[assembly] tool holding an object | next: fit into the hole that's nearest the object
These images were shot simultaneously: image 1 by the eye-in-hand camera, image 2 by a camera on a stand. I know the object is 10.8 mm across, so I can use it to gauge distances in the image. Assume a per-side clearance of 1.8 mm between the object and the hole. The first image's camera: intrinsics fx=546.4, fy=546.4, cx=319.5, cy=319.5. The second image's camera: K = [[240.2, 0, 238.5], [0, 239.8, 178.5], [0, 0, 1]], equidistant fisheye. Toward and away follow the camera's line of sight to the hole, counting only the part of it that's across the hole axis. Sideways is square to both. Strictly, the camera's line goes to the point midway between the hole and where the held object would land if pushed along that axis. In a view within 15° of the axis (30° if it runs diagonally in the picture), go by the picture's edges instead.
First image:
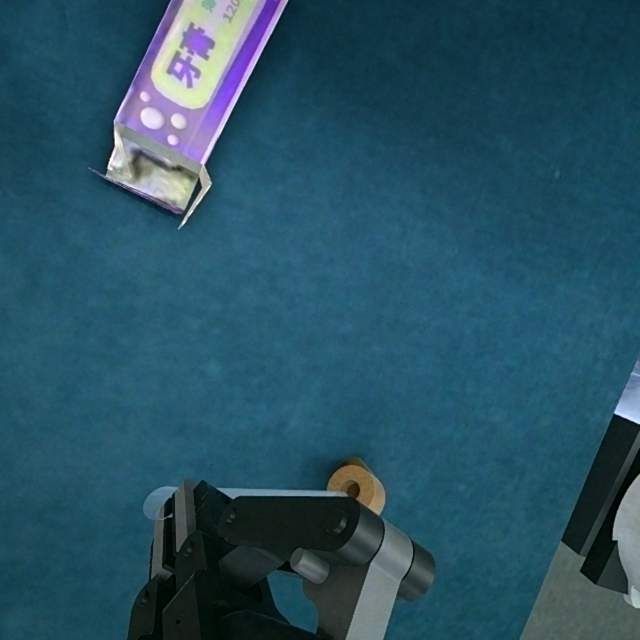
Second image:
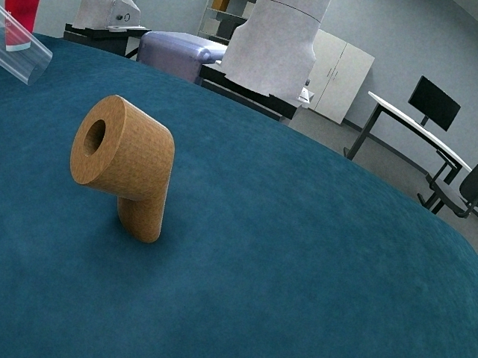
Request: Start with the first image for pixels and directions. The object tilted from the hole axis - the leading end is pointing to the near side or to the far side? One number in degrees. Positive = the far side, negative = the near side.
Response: 5
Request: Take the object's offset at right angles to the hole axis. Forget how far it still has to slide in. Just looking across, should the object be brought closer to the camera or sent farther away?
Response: farther away
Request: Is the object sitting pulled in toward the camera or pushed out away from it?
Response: Pulled in toward the camera, 11 mm.
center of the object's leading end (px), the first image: (340, 500)
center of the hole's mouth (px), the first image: (350, 490)
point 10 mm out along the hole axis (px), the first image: (345, 487)
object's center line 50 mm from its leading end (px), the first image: (310, 500)
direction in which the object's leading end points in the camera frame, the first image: [0.38, 0.29, 0.88]
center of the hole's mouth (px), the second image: (93, 137)
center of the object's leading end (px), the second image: (39, 68)
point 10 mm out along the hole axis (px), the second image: (71, 126)
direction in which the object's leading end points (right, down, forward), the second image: [0.21, 0.27, 0.94]
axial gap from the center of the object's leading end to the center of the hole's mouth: 32 mm
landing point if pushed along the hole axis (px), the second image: (117, 116)
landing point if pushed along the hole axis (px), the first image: (356, 509)
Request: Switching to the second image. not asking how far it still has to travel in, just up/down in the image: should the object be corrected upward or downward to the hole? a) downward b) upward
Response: a
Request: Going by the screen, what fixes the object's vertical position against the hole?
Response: Bring it lower
